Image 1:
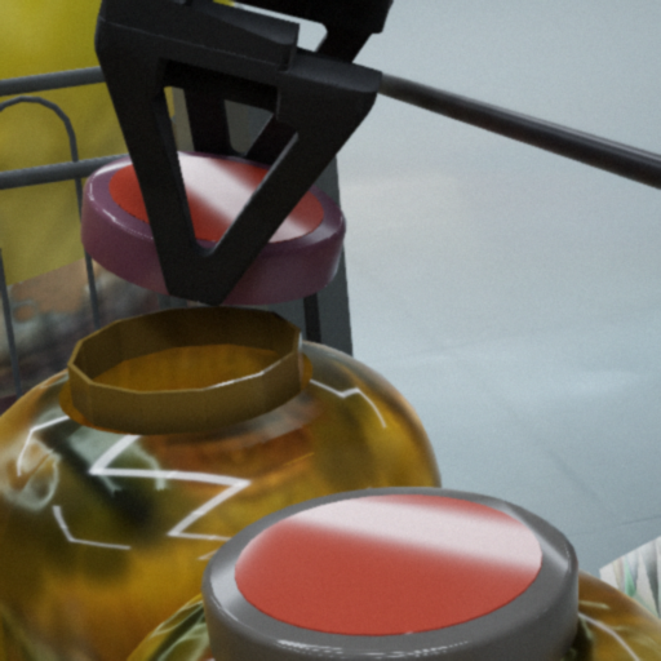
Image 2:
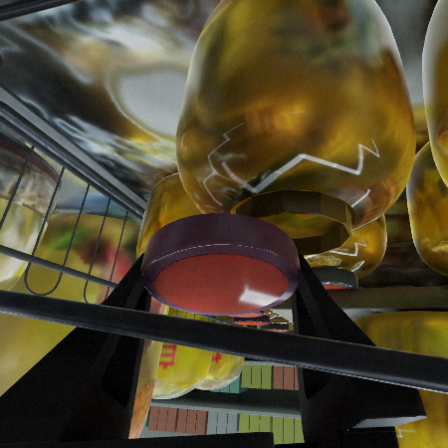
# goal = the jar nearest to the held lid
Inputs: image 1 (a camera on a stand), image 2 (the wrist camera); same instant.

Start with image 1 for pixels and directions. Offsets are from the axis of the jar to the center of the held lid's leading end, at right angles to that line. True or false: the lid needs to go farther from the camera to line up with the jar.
False
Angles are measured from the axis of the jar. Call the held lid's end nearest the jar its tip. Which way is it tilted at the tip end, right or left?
left
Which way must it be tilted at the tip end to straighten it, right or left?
right
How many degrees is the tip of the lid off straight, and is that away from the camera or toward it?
6°, away from the camera
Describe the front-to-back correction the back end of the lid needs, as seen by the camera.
Leaning away from the camera
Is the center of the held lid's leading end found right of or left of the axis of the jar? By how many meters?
0.0096 m right
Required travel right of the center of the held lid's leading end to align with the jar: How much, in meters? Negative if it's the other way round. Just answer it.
-0.0096
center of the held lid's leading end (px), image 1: [209, 247]
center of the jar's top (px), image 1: [185, 346]
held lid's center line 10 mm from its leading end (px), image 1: [214, 214]
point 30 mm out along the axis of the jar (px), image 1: [173, 239]
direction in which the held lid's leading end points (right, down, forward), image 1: [-0.16, 0.89, 0.43]
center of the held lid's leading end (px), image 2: [224, 260]
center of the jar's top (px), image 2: [292, 238]
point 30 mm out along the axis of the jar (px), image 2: [292, 294]
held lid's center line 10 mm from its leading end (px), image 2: [223, 278]
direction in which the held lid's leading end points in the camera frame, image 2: [-0.05, -0.81, 0.58]
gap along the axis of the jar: 0.0157 m
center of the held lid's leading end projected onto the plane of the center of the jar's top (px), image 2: [226, 231]
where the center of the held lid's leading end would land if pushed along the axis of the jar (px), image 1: [215, 299]
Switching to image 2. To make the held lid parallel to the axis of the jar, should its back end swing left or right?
left
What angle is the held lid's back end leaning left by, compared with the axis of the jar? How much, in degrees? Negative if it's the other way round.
-5
